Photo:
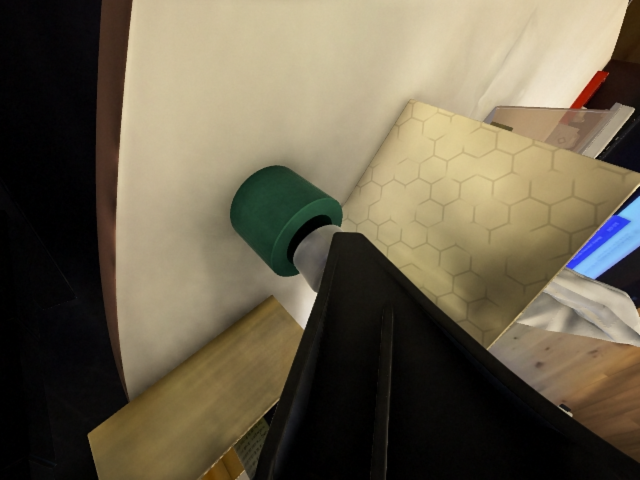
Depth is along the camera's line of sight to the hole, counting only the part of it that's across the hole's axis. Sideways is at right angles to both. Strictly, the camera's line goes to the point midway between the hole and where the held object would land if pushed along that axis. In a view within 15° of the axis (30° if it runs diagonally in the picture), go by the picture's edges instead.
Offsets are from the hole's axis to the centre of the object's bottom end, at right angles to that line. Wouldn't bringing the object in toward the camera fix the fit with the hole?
Yes
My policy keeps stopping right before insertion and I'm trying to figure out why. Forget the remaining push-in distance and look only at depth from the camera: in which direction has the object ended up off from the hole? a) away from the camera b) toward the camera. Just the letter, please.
a
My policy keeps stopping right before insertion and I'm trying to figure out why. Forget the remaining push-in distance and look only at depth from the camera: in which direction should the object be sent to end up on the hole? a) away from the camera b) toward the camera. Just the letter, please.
b
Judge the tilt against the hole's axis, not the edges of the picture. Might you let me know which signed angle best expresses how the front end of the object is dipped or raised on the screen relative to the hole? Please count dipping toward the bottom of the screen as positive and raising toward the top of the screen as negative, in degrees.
-8°
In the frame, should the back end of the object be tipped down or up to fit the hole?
up
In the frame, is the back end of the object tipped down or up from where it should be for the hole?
down
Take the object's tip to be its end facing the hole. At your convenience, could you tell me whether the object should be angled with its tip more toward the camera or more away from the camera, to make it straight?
Toward
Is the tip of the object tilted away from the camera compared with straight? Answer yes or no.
yes
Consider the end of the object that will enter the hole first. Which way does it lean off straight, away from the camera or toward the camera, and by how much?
Away from the camera, 5°
